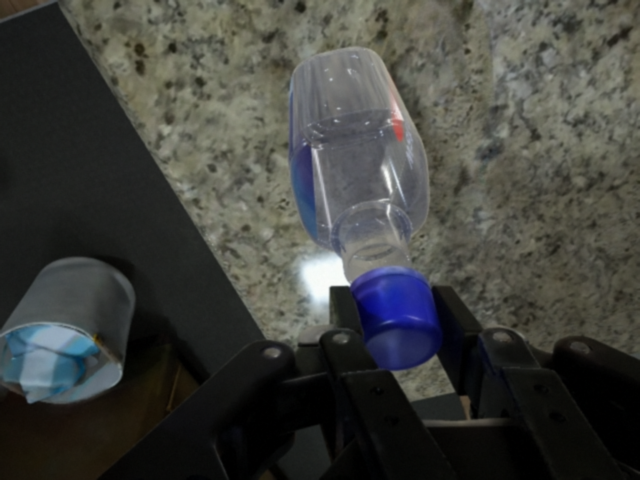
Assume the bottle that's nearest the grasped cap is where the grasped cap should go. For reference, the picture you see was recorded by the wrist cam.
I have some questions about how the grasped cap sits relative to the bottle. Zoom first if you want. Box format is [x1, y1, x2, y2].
[280, 200, 480, 400]
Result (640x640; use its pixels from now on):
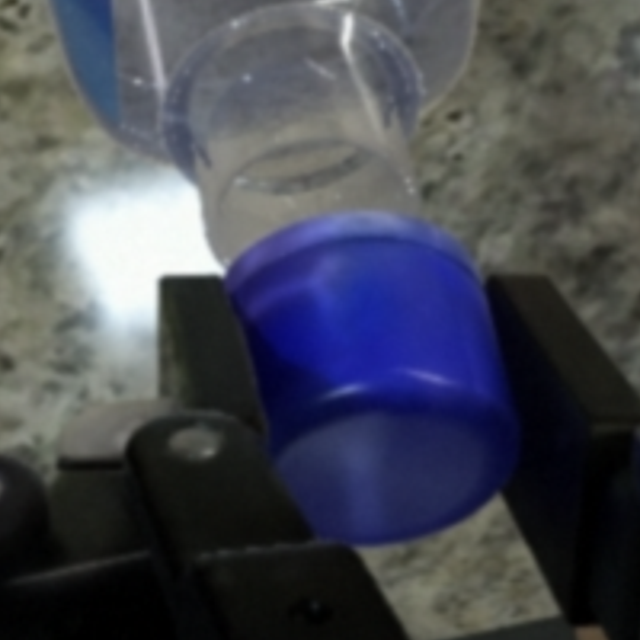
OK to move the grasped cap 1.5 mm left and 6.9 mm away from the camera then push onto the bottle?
Not yet. That move goes the wrong way. Swing the grasped cap's back end 4 degrees towards the camera, pivoting on its leading end. Shift the grasped cap 1.5 mm left and 6.9 mm towards the camera. Then guide it straight on.
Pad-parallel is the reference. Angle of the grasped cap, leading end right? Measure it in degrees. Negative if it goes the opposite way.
0
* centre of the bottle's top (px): (312, 216)
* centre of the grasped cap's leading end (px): (345, 303)
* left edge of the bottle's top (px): (204, 239)
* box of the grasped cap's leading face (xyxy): [211, 208, 480, 387]
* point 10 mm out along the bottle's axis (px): (325, 277)
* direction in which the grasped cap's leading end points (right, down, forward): [-0.04, -0.67, 0.74]
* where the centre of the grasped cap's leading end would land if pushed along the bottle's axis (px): (334, 256)
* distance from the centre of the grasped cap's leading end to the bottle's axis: 7.1 mm
